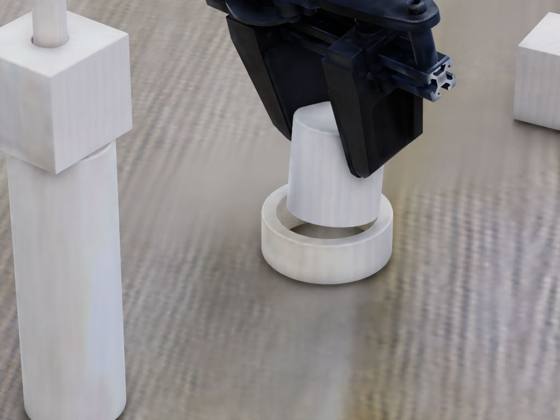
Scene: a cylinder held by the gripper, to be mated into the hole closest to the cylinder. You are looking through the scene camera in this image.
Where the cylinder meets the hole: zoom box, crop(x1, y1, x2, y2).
crop(220, 80, 450, 310)
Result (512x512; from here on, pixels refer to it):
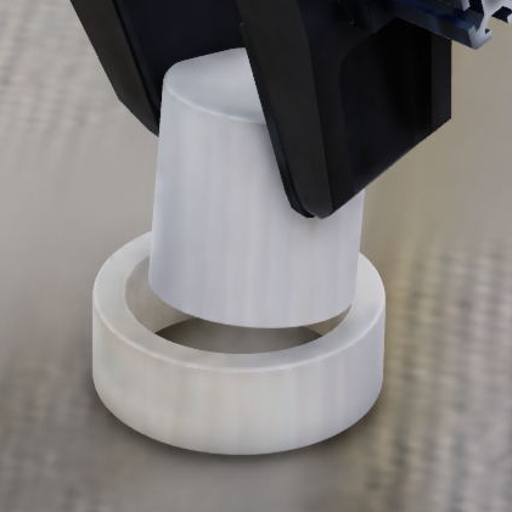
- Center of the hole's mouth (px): (239, 289)
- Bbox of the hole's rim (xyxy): [124, 229, 354, 351]
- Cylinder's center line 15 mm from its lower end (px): (259, 188)
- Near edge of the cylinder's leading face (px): (252, 328)
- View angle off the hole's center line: 58 degrees
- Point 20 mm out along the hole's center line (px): (241, 169)
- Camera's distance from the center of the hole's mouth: 69.3 cm
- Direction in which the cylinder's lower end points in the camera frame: [-0.07, 0.92, 0.39]
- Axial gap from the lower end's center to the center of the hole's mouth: 4.5 mm
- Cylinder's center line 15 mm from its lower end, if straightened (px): (253, 196)
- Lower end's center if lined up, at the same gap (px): (239, 262)
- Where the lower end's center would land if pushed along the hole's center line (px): (251, 314)
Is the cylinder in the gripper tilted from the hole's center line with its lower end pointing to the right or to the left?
Left
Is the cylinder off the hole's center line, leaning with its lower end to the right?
No
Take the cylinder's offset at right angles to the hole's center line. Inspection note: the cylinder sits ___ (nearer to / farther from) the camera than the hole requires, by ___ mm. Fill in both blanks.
Nearer to, 6.5 mm
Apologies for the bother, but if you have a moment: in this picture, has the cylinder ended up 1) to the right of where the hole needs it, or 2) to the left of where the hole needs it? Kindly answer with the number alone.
1
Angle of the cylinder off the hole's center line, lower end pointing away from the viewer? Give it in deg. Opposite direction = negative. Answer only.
-9
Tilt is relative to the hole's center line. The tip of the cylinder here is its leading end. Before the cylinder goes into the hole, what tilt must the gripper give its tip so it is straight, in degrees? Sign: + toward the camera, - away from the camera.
-9°
